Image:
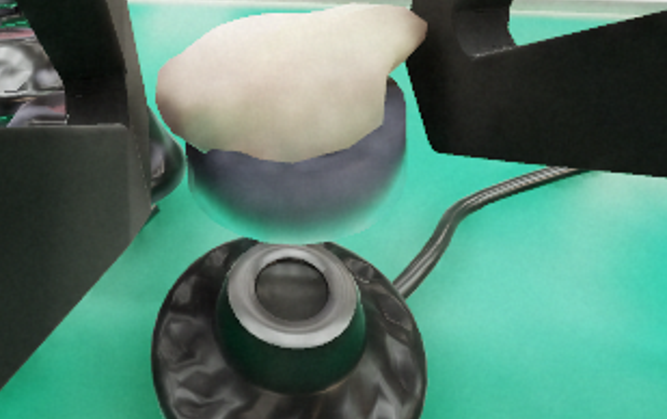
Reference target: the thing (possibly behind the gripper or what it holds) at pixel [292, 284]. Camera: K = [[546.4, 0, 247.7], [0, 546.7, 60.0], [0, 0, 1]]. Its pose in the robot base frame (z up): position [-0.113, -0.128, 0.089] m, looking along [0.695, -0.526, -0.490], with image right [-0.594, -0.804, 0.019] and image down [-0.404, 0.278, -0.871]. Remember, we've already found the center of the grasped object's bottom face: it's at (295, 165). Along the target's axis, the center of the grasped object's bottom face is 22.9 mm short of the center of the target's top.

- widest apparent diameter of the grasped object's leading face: 219 px
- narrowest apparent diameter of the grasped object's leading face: 136 px
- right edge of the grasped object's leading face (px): (406, 167)
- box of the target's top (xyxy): [225, 233, 358, 348]
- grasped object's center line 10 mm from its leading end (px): (291, 89)
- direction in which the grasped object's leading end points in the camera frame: [0.07, 0.90, 0.44]
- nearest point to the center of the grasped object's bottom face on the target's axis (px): (303, 155)
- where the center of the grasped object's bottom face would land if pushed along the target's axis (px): (284, 295)

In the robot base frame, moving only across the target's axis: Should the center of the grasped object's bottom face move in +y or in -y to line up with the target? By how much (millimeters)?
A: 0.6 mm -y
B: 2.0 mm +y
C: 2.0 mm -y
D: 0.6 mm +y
C

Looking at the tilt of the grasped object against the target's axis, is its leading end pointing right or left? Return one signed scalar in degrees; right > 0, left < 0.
6

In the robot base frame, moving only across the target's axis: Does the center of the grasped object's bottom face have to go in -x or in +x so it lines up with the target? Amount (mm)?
0.8 mm +x

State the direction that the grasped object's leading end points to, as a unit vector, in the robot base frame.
[-0.10, -0.04, -0.99]

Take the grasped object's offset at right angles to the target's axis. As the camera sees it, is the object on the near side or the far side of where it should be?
the near side

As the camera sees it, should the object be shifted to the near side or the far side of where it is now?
the far side

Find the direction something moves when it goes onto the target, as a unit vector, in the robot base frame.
[0.00, 0.00, -1.00]

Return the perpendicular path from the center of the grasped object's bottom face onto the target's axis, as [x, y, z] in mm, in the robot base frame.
[0.8, -2.0, 0.0]
